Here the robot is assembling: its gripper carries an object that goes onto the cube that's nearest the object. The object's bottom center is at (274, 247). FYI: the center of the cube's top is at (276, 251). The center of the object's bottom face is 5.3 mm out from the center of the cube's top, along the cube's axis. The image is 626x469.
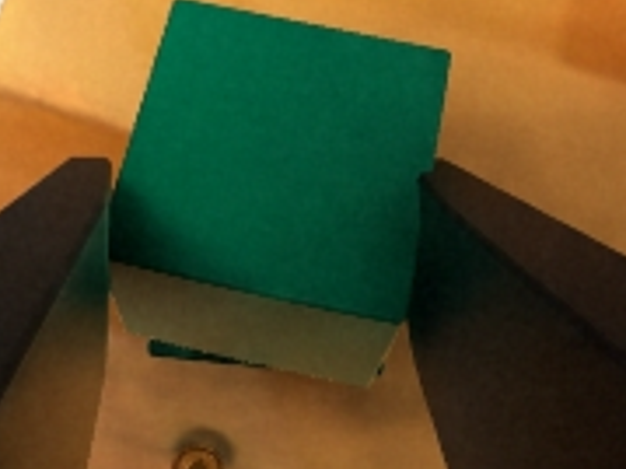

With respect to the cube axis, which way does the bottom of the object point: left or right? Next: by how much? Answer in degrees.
0°
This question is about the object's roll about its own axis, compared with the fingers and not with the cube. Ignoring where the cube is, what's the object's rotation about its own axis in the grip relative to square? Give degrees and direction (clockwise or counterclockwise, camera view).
15° clockwise
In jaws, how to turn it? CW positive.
-15°
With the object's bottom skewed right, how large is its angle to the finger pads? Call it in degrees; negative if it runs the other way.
5
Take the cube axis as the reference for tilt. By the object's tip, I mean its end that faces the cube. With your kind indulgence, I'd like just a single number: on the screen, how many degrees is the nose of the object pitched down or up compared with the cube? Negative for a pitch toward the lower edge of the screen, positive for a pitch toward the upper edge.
-13°
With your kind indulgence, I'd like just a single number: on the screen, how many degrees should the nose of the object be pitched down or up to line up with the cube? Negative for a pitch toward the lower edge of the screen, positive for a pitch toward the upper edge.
+13°
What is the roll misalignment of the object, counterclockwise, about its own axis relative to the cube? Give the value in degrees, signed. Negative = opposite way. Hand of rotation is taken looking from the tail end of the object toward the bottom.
-8
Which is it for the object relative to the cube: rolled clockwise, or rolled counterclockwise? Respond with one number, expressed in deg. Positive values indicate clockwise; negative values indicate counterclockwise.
8
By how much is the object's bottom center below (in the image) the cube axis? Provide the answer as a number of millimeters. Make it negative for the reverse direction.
0.1
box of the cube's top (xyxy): [144, 124, 402, 378]
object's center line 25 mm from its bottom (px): (280, 165)
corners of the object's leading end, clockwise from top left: (186, 116), (414, 163), (369, 389), (122, 333)
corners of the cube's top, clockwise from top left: (173, 124), (402, 146), (383, 378), (144, 355)
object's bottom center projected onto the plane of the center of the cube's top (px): (272, 252)
